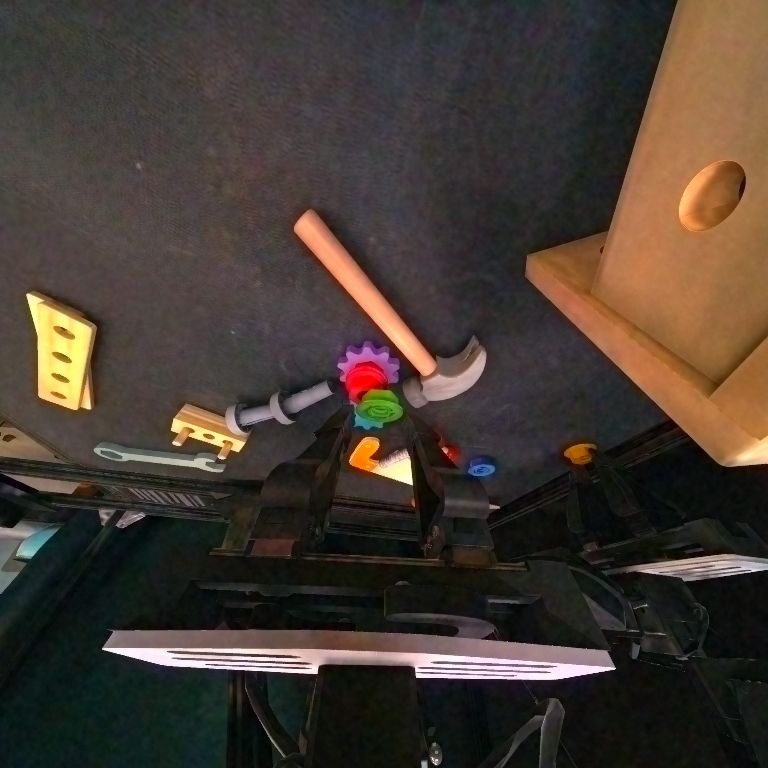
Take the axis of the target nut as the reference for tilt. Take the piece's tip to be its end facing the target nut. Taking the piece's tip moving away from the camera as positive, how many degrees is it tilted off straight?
-11°

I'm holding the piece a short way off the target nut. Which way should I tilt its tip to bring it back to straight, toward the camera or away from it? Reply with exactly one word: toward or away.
away

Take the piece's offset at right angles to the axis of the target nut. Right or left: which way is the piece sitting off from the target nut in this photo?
right

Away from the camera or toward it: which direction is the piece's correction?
Away from the camera.

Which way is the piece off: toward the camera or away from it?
Toward the camera, 5.1 mm.

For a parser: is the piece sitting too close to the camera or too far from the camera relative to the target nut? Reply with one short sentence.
It is too close to the camera.
